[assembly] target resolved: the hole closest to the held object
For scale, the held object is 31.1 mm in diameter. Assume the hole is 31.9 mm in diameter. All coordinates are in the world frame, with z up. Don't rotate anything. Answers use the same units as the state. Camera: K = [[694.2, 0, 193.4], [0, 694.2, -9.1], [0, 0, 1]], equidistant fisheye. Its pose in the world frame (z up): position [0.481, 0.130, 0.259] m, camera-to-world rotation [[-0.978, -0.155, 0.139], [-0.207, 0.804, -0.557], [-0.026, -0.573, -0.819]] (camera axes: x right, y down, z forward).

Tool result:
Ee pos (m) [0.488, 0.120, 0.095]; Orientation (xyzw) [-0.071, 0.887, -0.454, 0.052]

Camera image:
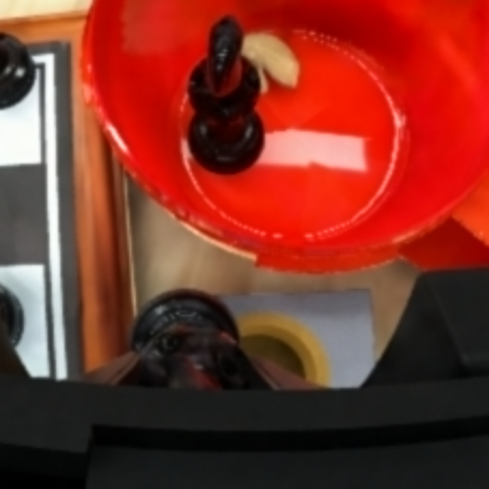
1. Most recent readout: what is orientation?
[-0.071, 0.887, -0.454, 0.052]
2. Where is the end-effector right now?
[0.488, 0.120, 0.095]
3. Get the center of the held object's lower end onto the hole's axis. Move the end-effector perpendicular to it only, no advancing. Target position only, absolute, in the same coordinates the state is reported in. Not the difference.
[0.464, 0.126, 0.095]
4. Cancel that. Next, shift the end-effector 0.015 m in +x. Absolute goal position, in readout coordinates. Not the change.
[0.503, 0.120, 0.095]
